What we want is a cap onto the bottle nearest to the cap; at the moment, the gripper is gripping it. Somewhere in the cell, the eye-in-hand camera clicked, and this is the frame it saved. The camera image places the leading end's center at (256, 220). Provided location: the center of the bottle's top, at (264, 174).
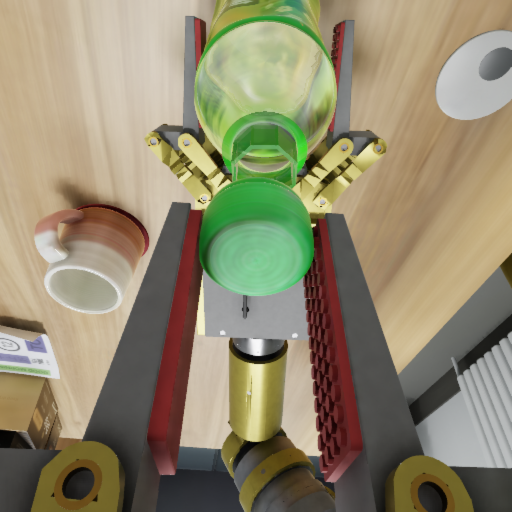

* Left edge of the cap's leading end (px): (206, 219)
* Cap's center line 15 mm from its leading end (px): (256, 255)
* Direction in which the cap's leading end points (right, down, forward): [0.01, -0.66, 0.75]
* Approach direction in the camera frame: [0.02, -0.73, 0.69]
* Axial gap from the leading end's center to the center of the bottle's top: 32.5 mm
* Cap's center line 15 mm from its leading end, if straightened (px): (255, 259)
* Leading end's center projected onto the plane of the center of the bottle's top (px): (258, 156)
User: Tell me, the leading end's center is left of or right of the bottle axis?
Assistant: Left
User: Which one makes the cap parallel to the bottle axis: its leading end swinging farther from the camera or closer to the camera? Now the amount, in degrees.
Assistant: Closer, 6 deg
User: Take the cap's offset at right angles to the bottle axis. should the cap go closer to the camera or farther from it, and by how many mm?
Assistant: farther from the camera, 7.2 mm
